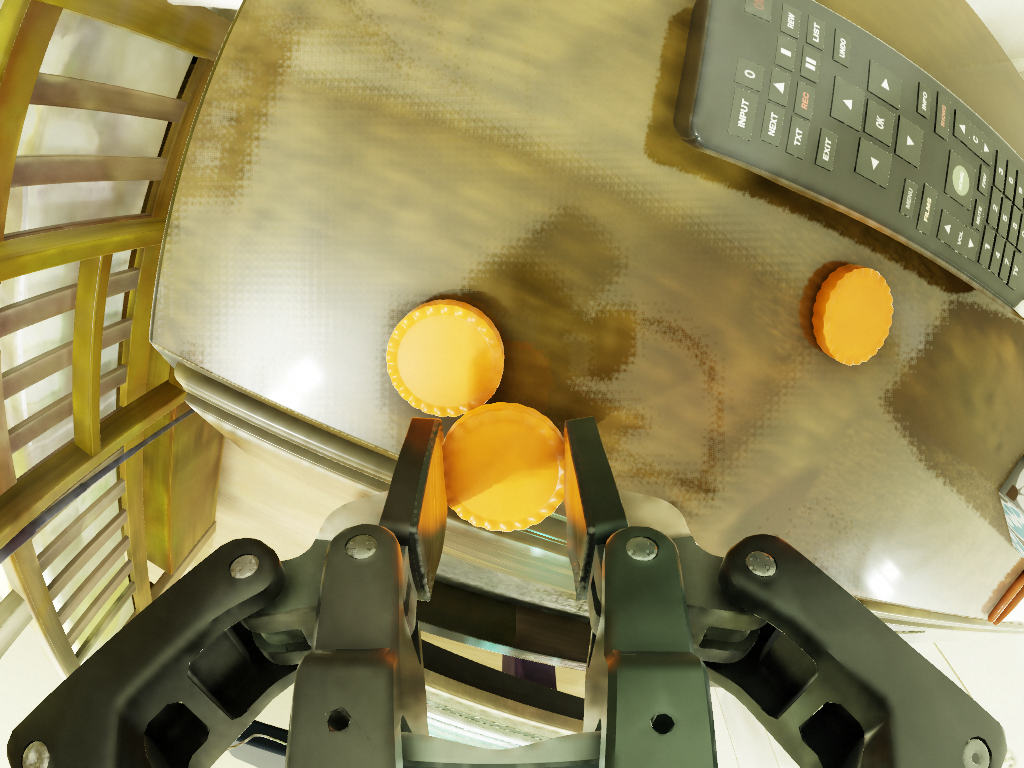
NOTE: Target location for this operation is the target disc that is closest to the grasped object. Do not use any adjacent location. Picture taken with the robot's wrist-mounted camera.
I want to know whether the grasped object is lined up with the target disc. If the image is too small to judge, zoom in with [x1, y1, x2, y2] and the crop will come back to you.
[370, 180, 800, 610]
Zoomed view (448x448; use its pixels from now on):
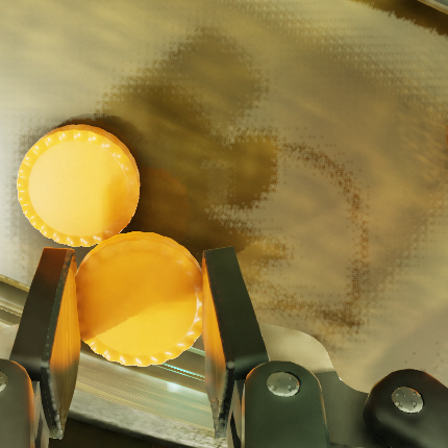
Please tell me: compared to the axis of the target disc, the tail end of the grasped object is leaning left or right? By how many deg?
Left, 1°
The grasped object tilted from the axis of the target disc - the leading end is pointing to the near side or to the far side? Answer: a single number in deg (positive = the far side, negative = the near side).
7
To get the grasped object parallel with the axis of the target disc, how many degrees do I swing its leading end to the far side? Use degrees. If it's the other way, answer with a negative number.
-7
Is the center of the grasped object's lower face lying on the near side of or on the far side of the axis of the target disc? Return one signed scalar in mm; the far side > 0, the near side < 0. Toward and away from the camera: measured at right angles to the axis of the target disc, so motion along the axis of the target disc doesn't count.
16.4
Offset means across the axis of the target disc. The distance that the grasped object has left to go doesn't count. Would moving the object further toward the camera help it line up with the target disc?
Yes
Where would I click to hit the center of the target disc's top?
(76, 191)
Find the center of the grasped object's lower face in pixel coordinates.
(139, 295)
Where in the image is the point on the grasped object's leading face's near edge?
(154, 232)
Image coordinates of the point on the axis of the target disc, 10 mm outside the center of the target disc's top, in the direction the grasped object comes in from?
(70, 204)
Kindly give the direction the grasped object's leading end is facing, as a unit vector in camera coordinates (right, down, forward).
[0.00, -0.24, 0.97]
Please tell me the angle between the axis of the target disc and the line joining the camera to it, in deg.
21°
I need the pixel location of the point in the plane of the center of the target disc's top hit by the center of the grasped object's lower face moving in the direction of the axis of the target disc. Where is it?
(141, 262)
